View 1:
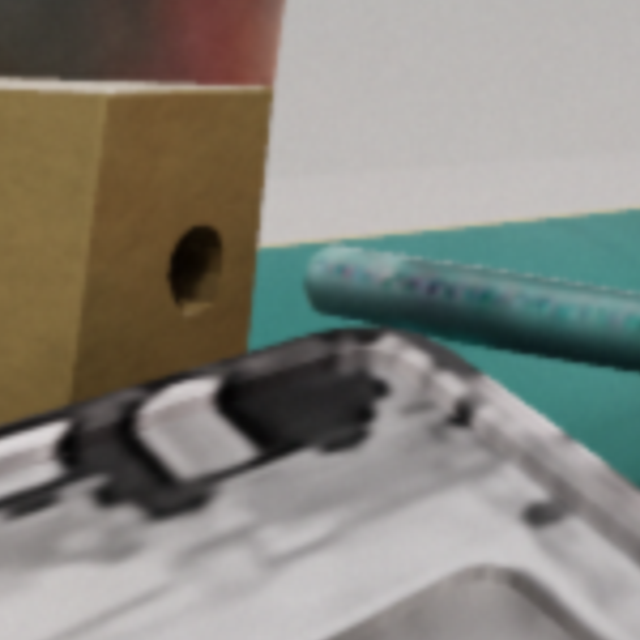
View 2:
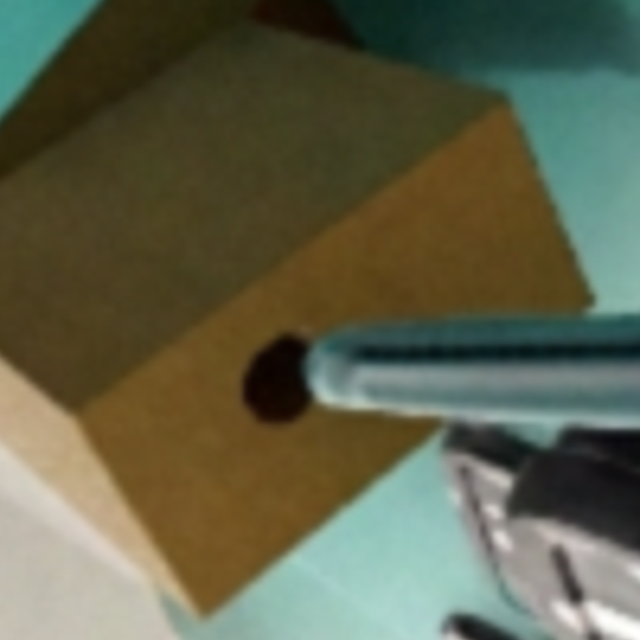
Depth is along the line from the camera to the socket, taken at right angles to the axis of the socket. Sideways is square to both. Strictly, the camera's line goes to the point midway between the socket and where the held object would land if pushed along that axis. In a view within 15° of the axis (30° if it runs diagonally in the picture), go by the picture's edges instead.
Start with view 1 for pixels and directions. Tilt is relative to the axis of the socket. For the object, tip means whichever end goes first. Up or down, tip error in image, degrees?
Up 4.7°

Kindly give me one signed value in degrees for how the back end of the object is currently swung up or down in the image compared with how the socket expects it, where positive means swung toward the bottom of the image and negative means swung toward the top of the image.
+4.7°

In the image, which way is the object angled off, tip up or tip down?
Tip up

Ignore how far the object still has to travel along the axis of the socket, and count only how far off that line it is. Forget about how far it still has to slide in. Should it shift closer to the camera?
Yes

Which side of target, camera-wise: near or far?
Far.

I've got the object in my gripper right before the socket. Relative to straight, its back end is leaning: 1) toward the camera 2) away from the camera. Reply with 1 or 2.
2
